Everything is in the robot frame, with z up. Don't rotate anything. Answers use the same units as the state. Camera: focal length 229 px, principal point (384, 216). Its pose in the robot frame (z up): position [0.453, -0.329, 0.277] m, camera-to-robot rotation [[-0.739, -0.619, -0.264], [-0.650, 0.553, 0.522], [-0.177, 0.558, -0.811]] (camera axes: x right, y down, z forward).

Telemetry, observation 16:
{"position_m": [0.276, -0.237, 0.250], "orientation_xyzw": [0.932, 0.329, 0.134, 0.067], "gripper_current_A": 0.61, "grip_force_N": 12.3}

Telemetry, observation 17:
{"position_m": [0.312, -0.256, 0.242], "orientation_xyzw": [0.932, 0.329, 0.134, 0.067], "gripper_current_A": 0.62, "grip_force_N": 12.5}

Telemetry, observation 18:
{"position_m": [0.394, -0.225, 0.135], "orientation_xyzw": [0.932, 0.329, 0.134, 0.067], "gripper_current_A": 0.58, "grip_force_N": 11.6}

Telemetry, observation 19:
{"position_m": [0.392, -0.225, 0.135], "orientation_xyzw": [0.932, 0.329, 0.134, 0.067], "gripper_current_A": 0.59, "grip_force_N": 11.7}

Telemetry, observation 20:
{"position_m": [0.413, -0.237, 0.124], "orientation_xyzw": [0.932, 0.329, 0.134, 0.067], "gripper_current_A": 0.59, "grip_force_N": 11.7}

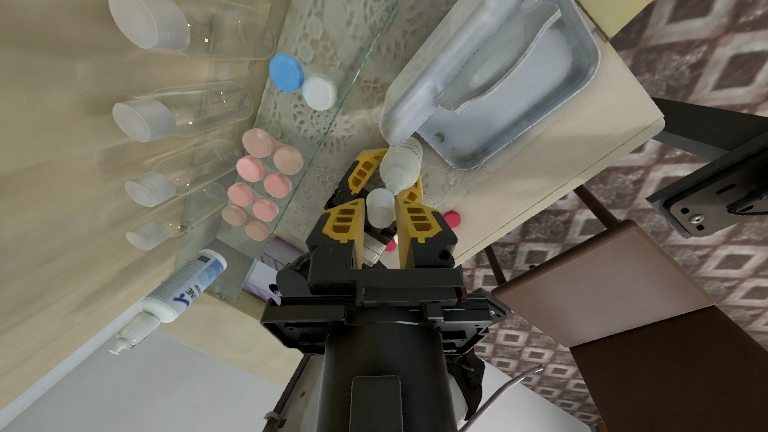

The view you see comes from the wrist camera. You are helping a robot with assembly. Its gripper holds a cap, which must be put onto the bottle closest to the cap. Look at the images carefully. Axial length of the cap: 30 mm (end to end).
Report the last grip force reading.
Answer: 11.7 N
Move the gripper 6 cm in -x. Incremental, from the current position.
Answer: [-0.060, 0.000, 0.000]
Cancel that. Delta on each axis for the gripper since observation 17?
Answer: [0.101, 0.019, -0.118]
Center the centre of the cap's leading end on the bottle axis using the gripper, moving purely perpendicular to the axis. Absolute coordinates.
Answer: [0.408, -0.244, 0.124]
